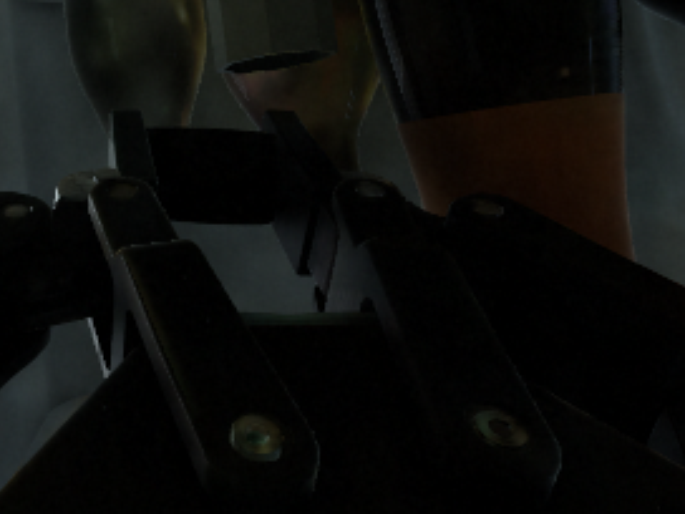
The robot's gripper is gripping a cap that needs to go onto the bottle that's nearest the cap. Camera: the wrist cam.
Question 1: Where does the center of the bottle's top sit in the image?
(275, 63)

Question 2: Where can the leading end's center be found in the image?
(208, 130)

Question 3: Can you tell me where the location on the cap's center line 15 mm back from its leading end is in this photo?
(206, 197)

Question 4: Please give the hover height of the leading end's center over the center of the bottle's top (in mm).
12.1

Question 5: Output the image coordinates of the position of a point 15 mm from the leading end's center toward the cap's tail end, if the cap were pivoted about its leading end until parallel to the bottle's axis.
(217, 197)

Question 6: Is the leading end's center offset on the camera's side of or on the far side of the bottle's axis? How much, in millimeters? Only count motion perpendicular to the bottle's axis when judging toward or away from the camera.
Unclear from this view: somewhere between 1.0 mm to the far side and 17.0 mm to the far side. I'd look again from closer, or from another side.

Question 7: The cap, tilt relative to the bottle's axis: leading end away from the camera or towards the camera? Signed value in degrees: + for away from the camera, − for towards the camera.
-0.5

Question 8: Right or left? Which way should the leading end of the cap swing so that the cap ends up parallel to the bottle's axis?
left

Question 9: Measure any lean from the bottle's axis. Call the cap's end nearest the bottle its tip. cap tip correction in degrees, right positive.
-10.0
